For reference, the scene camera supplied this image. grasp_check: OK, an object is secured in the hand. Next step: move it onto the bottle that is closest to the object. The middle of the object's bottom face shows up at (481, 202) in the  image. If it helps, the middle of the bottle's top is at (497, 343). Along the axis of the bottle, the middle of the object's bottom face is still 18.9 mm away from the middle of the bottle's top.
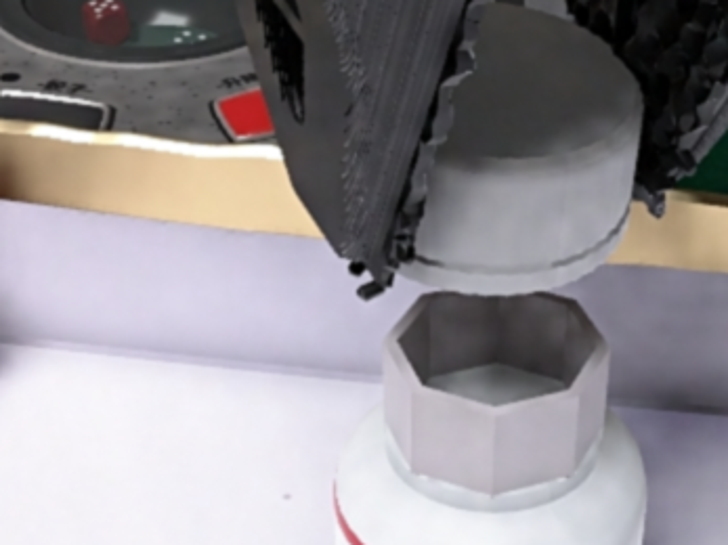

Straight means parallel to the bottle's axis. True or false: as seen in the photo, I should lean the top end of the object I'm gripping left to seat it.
True

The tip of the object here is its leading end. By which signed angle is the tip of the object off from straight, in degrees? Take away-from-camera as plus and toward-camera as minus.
+4.6°

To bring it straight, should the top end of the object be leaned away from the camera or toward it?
Lean it 4.6 degrees away from the camera.

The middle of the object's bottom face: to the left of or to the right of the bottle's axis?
Left

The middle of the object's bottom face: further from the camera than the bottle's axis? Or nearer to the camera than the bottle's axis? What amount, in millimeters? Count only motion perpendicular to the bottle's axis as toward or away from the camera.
Nearer, 1.3 mm

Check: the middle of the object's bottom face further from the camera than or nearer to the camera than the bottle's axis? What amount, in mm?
Nearer, 1.3 mm
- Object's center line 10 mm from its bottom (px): (489, 120)
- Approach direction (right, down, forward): [-0.11, 0.81, 0.58]
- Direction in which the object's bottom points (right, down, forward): [-0.18, 0.75, 0.63]
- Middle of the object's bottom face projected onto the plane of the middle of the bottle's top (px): (477, 350)
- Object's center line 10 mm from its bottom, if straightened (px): (483, 116)
